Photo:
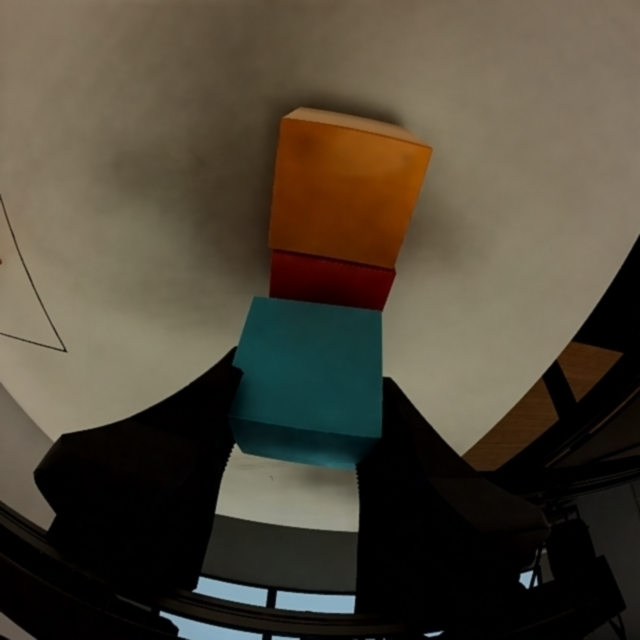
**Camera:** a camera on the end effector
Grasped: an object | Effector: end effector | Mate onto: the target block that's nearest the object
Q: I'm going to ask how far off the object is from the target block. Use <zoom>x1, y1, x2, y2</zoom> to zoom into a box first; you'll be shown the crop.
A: <zoom>200, 210, 500, 510</zoom>
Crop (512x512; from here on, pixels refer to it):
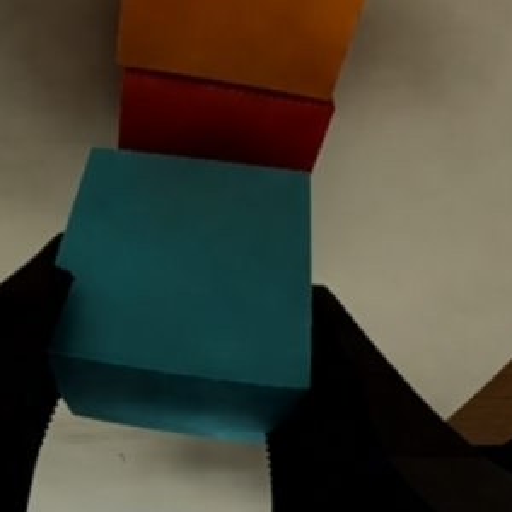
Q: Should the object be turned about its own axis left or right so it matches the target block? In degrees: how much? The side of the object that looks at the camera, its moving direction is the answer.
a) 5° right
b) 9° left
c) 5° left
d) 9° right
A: a
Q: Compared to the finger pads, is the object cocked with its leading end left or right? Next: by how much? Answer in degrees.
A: 1° left
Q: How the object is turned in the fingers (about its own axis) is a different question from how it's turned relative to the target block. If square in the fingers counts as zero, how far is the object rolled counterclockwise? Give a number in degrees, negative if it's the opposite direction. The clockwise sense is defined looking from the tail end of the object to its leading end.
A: 9
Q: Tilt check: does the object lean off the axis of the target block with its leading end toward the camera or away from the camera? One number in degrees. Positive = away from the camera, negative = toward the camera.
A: -10
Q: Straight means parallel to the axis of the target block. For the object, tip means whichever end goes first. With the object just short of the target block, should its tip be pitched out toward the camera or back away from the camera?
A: Back away from the camera
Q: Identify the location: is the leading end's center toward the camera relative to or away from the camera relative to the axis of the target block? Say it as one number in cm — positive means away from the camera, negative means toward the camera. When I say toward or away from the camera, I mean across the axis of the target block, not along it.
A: 0.89
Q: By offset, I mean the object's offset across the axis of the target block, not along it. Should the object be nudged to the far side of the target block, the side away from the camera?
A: No
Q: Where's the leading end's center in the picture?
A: (194, 221)
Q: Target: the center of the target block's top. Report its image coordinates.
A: (213, 171)
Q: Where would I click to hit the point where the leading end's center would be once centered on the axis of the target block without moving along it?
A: (211, 191)
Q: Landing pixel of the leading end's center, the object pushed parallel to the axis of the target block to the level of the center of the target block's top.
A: (196, 202)
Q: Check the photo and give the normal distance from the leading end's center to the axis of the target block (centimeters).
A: 0.94
